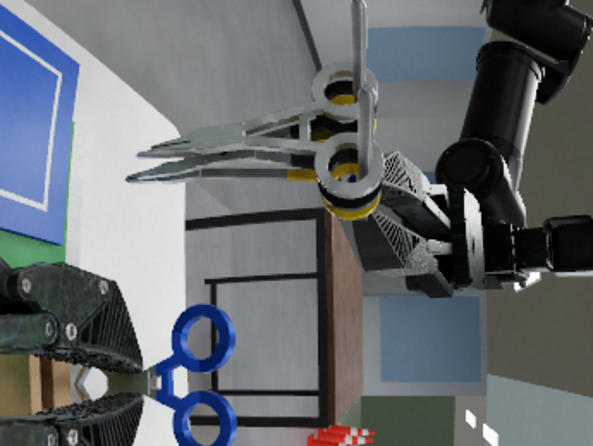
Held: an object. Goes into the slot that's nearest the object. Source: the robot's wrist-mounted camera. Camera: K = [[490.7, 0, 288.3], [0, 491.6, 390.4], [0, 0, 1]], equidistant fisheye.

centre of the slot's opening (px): (46, 379)
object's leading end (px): (76, 384)
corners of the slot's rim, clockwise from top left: (39, 347), (51, 347), (54, 409), (42, 411)
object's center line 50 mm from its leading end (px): (163, 382)
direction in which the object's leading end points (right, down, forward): [-0.94, 0.01, 0.33]
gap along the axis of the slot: 2.7 mm
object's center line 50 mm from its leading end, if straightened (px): (170, 382)
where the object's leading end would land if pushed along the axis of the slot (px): (72, 384)

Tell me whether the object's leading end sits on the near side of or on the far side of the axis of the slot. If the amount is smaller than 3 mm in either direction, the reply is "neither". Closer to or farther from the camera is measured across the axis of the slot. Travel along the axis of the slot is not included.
far side

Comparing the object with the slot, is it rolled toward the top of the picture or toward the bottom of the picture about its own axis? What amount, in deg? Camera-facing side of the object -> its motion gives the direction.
up, 2.7 deg

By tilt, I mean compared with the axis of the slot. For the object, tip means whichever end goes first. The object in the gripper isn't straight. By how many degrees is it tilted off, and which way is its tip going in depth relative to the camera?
6.5°, tip away from the camera
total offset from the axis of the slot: 18.8 mm
